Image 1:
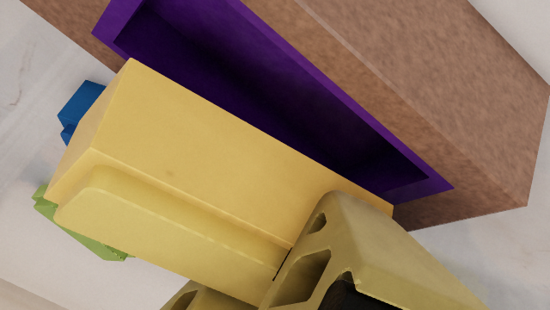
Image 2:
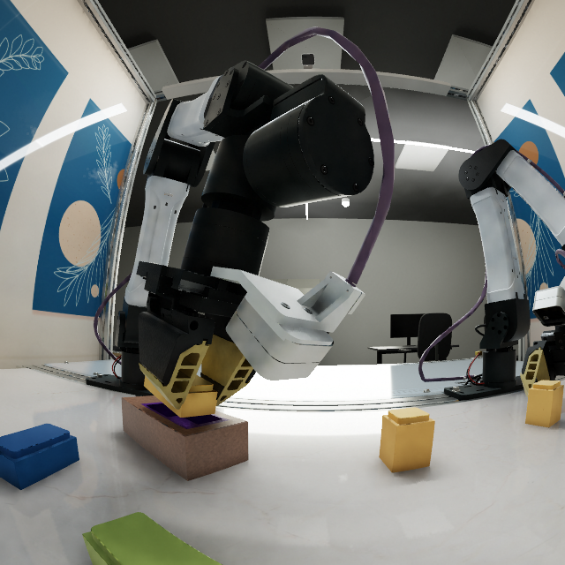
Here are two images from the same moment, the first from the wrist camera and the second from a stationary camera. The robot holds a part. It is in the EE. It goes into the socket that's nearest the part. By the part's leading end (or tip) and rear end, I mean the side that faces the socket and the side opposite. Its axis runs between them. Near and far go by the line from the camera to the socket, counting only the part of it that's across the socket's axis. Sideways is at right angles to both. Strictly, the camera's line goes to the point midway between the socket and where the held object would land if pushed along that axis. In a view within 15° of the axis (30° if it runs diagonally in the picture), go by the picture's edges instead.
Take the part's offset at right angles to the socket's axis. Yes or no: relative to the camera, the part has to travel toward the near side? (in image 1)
Yes
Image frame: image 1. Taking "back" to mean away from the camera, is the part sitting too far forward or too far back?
too far back
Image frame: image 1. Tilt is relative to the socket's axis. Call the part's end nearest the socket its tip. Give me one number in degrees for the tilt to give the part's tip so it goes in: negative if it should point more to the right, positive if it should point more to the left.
-11°
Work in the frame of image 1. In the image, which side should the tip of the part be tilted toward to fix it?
Right
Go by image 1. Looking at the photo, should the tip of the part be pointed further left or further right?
It should be pointed further right.
